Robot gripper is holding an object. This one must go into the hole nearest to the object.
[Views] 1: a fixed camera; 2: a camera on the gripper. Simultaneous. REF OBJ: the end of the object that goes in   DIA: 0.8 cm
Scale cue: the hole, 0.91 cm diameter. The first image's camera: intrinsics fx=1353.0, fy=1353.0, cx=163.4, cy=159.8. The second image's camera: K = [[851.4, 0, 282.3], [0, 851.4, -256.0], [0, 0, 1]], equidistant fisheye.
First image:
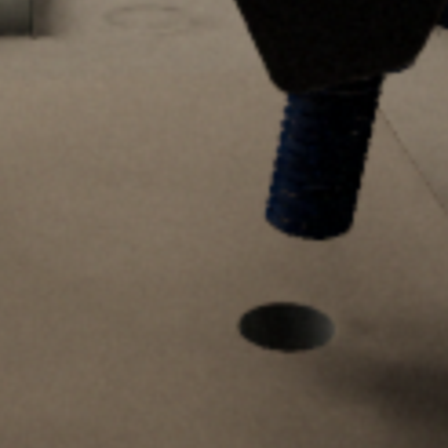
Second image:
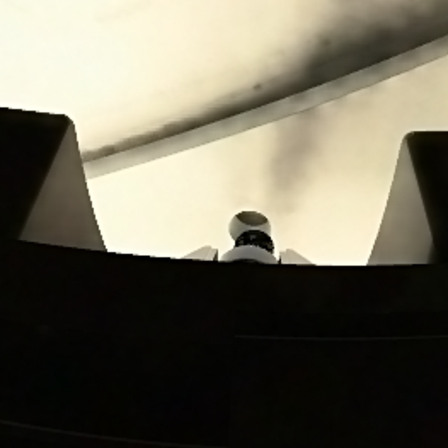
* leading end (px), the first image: x=308, y=219
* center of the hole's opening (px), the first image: x=287, y=325
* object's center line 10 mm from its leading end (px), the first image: x=327, y=121
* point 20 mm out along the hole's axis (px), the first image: x=292, y=134
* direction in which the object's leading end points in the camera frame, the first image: [-0.13, 0.89, 0.44]
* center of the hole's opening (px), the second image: x=249, y=229
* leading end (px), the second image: x=254, y=246
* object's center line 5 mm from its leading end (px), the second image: x=252, y=254
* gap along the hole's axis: 12.5 mm
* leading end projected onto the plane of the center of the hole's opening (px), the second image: x=258, y=221
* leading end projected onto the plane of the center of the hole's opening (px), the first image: x=303, y=338

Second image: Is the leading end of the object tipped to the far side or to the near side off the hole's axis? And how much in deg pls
9° to the far side

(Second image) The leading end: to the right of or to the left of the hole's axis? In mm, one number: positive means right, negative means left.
+1.5

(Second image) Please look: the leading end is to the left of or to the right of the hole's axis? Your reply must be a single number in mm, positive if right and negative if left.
+1.5

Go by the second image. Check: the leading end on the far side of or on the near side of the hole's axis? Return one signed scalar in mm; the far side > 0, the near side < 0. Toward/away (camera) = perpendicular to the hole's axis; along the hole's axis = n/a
-2.3
